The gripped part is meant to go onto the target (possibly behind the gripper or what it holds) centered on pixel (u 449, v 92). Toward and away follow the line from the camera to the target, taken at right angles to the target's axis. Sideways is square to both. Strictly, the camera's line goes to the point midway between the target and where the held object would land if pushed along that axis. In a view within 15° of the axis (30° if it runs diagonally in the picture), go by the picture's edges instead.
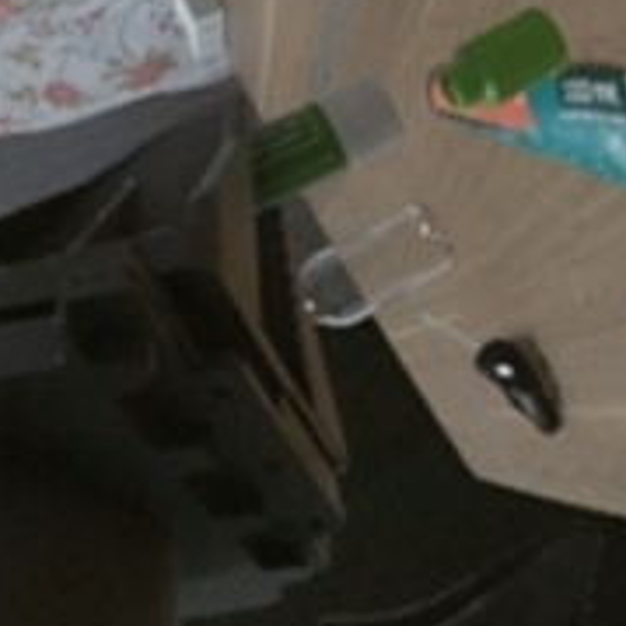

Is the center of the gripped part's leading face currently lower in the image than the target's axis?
no

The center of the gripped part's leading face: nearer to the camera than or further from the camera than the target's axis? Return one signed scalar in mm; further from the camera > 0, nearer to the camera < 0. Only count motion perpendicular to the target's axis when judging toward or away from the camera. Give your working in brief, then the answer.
Leading end at [387, 107], target at [449, 92]
Gap along the axis ≈ 12.4 mm
Pushed straight on, it lands at [433, 83]
Its miss has a component of 9.8 px further from the camera
Scale that way ≈ 1.57 px/mm
Offset = 9.8 / 1.57 = 6.2 mm
So: 6.2

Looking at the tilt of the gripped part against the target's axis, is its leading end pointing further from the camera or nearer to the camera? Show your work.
If it were straight, the gripped part would be seen about 73° from end-on
It's seen about 79° from end-on
Its rear end leans 79 - 73 = 6° further from the camera, so its leading end points nearer to the camera
So: nearer
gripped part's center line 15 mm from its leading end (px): [327, 136]
